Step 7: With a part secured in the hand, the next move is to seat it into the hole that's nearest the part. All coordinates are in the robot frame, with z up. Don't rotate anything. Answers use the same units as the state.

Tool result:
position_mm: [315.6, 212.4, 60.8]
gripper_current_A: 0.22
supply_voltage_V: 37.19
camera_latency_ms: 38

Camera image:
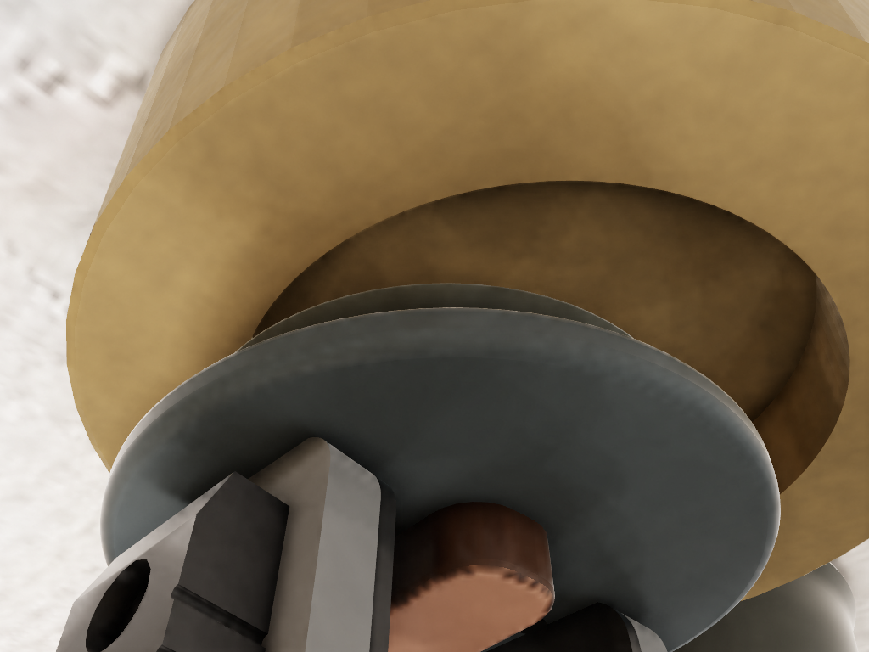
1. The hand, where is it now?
[315.6, 212.4, 60.8]
